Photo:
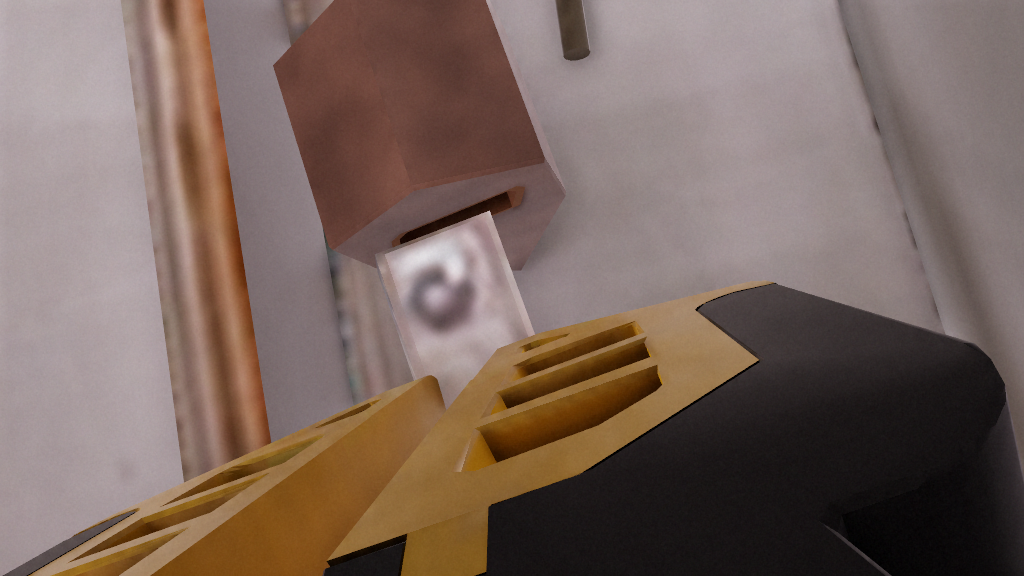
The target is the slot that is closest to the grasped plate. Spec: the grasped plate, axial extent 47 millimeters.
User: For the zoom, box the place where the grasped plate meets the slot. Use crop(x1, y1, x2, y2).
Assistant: crop(240, 100, 600, 460)
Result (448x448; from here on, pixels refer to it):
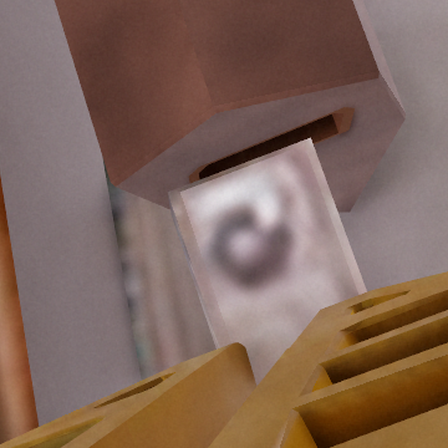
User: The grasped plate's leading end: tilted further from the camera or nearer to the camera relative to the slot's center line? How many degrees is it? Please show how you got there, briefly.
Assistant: Leading end at (234, 168)
10 mm back along its center line: (268, 265)
If it were straight, that would be at (266, 265)
The difference has a component of 0.8 px further from the camera
At about 2.06 px/mm, that's 0.8 / 2.06 = 0.4 mm
Its rear end leans asin(0.4 / 10) = 2° that way, so its leading end points nearer to the camera
=> nearer, 2 deg
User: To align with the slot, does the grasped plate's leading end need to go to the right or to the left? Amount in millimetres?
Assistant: right, 3.8 mm
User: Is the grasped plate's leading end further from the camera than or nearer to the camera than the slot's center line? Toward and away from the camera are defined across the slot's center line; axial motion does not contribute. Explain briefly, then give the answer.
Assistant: Leading end at (234, 168), slot at (267, 151)
Gap along the axis ≈ 3.9 mm
Pushed straight in, it lands at (222, 132)
Its miss has a component of 32.4 px nearer to the camera
Scale that way ≈ 3.03 px/mm
Offset = 32.4 / 3.03 = 10.7 mm
=> nearer
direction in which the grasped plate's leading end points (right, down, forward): [-0.34, -0.93, 0.16]
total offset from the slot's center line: 11.4 mm
